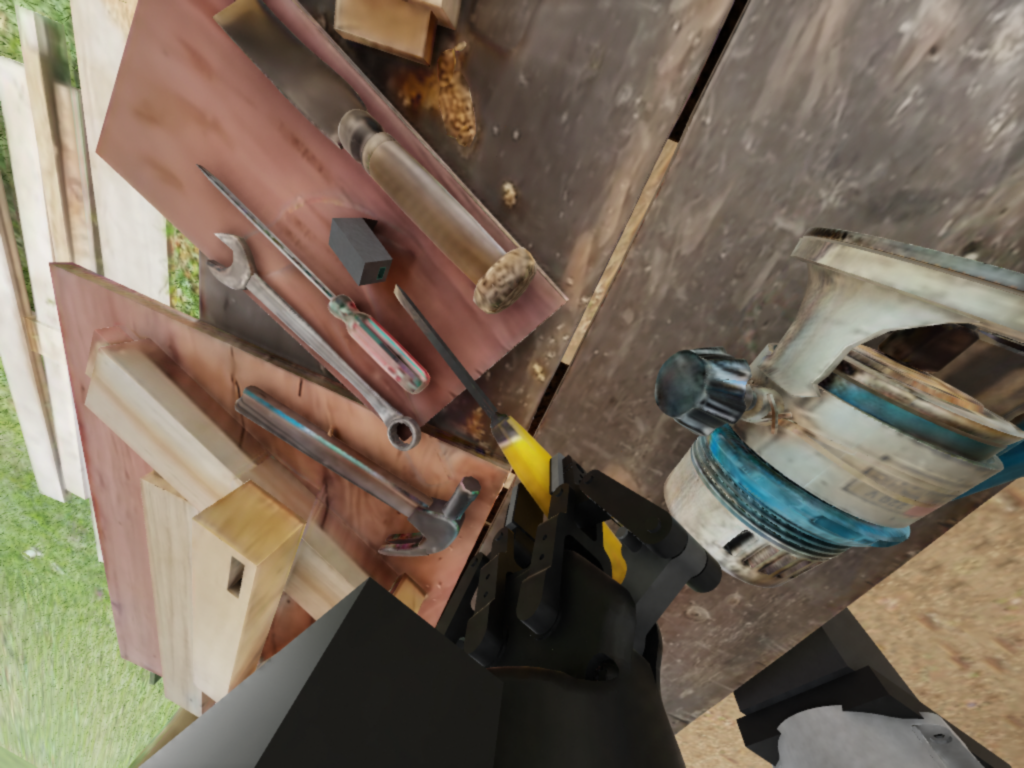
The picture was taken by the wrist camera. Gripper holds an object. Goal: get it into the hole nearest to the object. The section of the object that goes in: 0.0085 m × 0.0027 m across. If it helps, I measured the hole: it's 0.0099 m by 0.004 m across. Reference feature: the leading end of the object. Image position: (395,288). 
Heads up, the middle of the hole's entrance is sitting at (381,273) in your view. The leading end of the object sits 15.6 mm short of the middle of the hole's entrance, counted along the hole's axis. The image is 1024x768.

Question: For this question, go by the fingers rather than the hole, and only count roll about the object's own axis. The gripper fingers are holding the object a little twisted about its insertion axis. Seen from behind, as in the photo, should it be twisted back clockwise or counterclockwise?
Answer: Clockwise

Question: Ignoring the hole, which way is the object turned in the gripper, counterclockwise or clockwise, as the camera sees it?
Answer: It's turned counterclockwise in the gripper.

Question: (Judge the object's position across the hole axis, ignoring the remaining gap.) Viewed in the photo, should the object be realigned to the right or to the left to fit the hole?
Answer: Left
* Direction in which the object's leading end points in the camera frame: [-0.62, -0.78, 0.10]

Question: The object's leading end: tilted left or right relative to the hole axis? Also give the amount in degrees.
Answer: Left, 2°

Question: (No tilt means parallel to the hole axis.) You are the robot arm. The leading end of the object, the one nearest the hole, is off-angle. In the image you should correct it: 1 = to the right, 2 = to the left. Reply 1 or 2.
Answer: 1

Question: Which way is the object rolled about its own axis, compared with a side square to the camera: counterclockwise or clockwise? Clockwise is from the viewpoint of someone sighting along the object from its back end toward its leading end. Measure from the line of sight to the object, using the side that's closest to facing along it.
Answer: Clockwise

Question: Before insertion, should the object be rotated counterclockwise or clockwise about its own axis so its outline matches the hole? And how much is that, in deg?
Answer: Hard to tell from this view: somewhere between 24° clockwise and 7° counterclockwise. I'd look again from closer, or from another side.
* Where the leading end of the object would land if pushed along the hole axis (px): (382,270)
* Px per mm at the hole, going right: 1.5

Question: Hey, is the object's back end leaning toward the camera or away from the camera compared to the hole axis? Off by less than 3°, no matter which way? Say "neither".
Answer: neither
